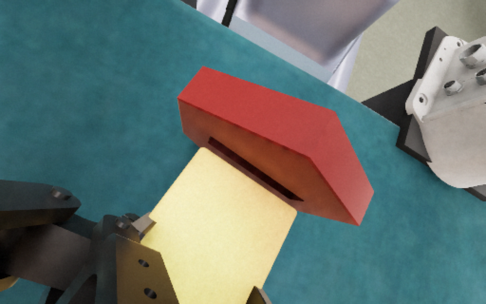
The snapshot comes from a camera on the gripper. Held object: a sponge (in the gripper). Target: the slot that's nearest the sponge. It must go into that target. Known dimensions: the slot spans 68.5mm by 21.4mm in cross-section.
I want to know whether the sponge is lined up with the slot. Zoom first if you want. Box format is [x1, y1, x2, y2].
[140, 74, 370, 304]
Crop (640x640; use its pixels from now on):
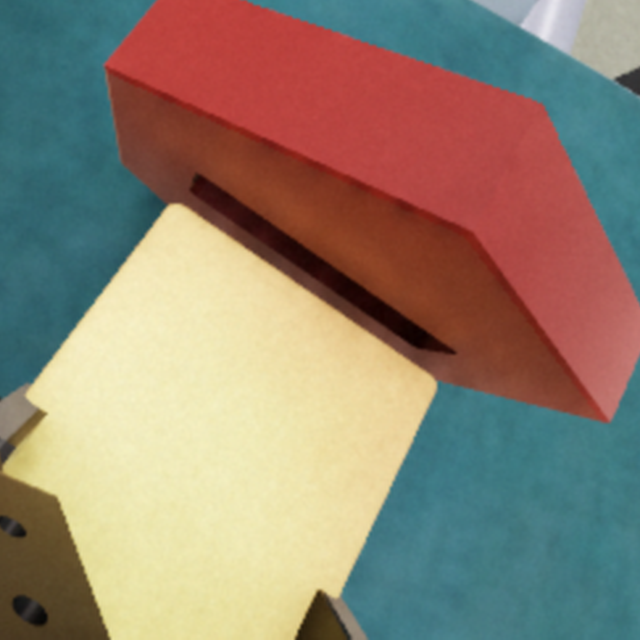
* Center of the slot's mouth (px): (318, 269)
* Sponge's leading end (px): (297, 297)
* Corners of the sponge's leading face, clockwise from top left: (175, 196), (443, 380), (397, 379), (164, 221)
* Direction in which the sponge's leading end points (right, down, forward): [0.49, -0.78, 0.38]
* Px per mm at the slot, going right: 4.4
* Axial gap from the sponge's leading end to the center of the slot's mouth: 8.2 mm
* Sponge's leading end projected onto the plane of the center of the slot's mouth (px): (317, 266)
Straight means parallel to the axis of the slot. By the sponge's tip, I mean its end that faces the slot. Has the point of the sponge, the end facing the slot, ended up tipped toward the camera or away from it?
Away from it
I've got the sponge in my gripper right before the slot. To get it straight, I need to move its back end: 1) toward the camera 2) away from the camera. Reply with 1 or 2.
2
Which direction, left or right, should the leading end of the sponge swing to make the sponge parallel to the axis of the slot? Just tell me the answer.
Right
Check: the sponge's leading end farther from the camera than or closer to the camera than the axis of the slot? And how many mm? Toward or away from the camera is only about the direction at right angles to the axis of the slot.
Can't tell exactly from this view: somewhere between 5.0 mm closer and 7.0 mm farther. I'd look again from closer, or from another side.
